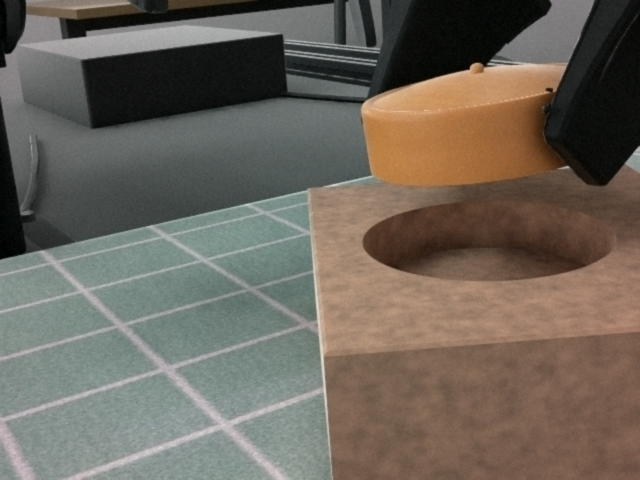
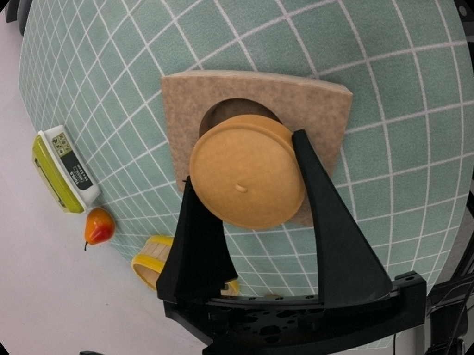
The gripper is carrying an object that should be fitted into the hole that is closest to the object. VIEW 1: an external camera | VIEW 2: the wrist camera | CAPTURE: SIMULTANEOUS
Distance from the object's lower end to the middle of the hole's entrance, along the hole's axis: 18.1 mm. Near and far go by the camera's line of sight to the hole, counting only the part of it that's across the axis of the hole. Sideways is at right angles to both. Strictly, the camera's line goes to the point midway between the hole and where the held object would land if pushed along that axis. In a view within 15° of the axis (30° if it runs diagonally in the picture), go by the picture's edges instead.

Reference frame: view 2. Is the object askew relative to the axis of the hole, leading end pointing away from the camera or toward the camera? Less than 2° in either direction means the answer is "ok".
Away

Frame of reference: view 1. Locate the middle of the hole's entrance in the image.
(486, 236)

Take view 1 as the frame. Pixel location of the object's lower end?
(487, 153)

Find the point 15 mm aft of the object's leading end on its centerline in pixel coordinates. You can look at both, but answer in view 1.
(480, 97)

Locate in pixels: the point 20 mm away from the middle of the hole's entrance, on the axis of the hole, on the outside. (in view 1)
(485, 159)

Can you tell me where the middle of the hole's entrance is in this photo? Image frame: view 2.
(241, 145)

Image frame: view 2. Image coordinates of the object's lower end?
(252, 168)

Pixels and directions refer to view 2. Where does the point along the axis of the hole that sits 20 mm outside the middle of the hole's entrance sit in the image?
(229, 160)

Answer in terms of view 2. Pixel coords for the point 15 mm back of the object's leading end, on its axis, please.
(244, 181)

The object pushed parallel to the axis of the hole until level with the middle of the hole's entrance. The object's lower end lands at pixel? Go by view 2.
(260, 153)

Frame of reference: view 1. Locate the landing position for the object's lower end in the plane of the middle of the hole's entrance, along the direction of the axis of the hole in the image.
(487, 219)

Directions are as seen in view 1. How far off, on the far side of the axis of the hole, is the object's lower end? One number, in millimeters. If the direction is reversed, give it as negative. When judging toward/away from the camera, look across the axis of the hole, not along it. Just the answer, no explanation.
13.7
